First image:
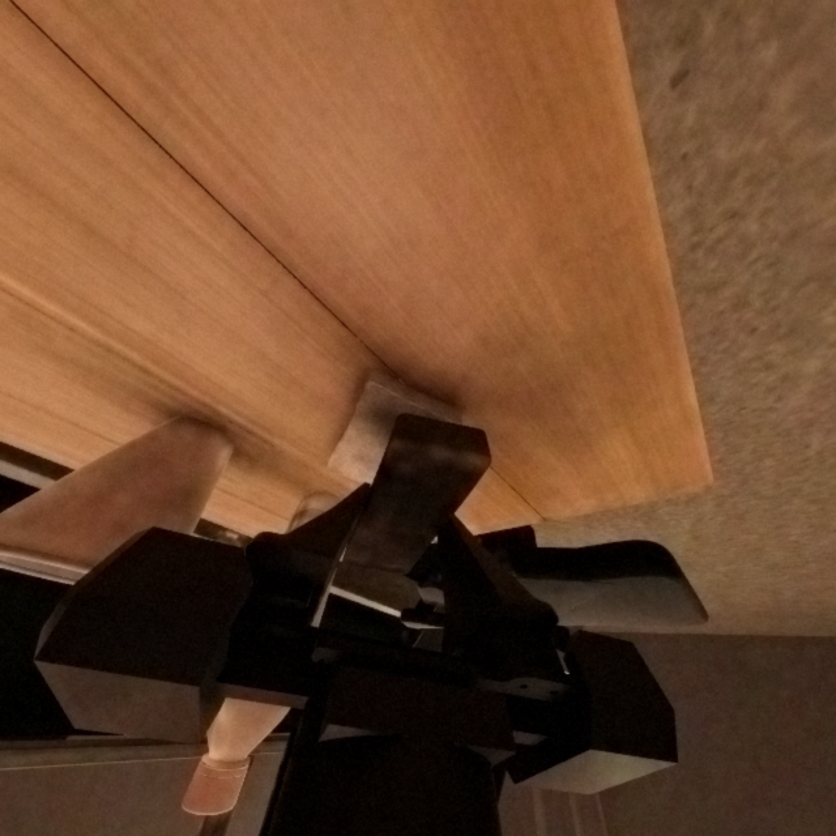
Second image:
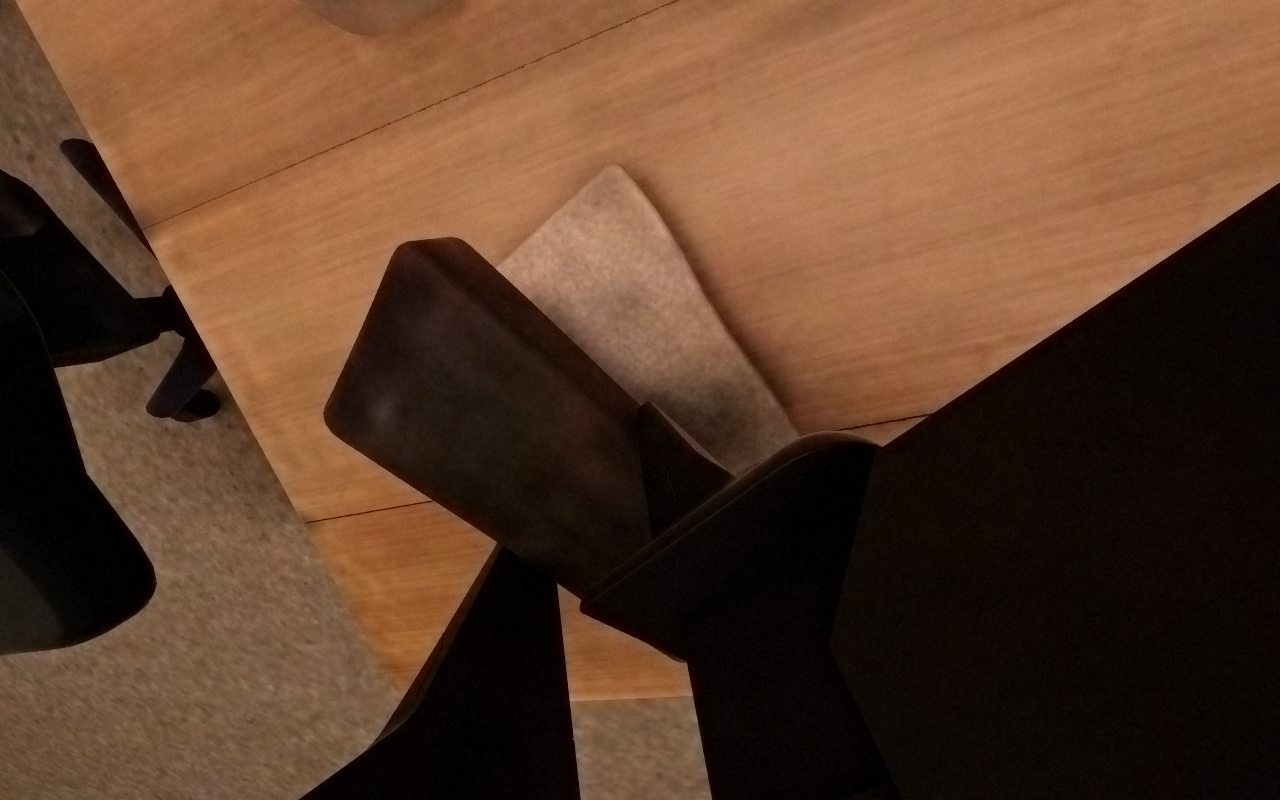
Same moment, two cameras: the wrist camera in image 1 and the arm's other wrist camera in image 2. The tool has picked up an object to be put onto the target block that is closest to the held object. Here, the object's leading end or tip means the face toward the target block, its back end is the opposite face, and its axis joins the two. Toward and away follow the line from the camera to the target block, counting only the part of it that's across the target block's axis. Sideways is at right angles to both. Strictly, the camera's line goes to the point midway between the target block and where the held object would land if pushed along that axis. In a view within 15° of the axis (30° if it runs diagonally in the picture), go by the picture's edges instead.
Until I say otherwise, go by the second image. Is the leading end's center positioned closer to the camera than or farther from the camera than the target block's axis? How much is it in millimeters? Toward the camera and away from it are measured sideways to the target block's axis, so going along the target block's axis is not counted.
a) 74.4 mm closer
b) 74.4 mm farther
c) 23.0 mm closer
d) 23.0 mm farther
d

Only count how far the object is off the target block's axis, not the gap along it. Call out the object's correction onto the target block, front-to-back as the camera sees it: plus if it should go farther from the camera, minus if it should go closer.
-23.0 mm

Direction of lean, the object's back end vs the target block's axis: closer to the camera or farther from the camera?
Farther

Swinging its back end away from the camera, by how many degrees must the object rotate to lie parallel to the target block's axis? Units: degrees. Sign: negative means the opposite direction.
-2

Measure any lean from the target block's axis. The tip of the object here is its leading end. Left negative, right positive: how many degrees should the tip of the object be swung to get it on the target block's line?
11°

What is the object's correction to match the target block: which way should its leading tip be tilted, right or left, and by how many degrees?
Right, 11 degrees

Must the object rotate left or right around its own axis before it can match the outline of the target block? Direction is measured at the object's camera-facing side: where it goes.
Right

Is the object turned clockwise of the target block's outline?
No.
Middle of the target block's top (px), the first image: (383, 452)
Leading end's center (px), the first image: (407, 490)
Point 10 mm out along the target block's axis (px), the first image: (381, 462)
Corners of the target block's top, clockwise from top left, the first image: (366, 382), (463, 428), (394, 496), (323, 470)
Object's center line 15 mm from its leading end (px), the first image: (404, 508)
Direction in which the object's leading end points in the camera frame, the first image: [0.06, -0.54, 0.84]
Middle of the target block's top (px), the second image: (634, 366)
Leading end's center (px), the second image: (591, 457)
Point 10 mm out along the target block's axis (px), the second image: (629, 373)
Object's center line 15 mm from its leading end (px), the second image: (585, 487)
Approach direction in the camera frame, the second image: [0.14, -0.31, 0.94]
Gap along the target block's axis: 31.7 mm
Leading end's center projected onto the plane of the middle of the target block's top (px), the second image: (612, 420)
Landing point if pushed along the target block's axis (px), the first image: (413, 453)

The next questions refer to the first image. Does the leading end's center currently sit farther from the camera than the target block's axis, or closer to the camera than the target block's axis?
Closer
